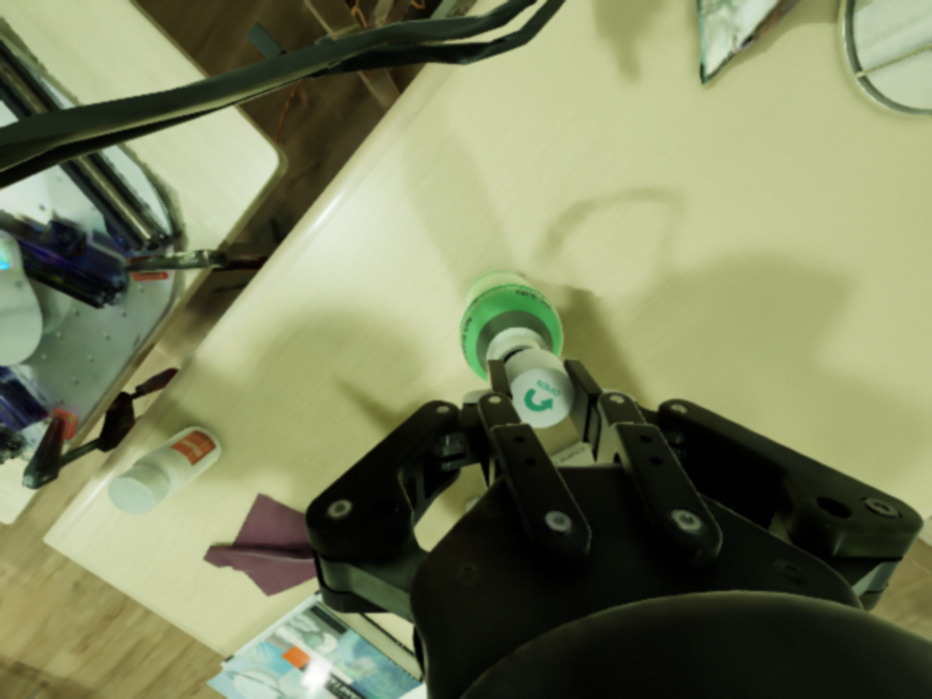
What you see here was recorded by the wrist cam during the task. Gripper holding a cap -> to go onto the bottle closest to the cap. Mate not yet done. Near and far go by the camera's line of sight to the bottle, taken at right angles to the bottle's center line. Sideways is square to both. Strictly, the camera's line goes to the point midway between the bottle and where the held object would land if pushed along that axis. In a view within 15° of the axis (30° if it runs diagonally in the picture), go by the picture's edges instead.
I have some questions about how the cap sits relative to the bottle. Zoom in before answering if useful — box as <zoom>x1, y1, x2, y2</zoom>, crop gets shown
<zoom>470, 300, 620, 450</zoom>
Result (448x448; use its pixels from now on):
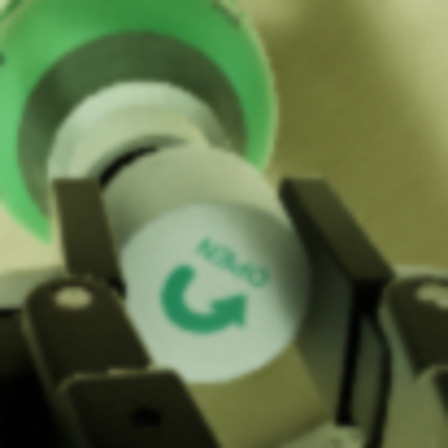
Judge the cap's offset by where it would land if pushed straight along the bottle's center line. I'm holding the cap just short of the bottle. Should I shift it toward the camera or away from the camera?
I should shift it toward the camera.
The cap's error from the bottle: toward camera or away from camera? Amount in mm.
Away from camera, 5 mm.
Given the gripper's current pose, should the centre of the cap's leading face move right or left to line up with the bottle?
Left
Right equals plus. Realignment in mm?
-3 mm
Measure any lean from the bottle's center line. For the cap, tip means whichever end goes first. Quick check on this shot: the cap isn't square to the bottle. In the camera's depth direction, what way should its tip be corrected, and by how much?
Away from the camera, 4°
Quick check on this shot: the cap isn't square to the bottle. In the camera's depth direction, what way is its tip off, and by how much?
Toward the camera, 4°
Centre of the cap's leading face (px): [184, 234]
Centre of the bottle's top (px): [154, 209]
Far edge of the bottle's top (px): [180, 277]
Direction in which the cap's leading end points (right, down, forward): [0.01, -0.35, 0.94]
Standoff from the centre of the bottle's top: 0.1 cm
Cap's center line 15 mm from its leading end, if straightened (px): [199, 271]
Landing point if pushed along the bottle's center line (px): [183, 231]
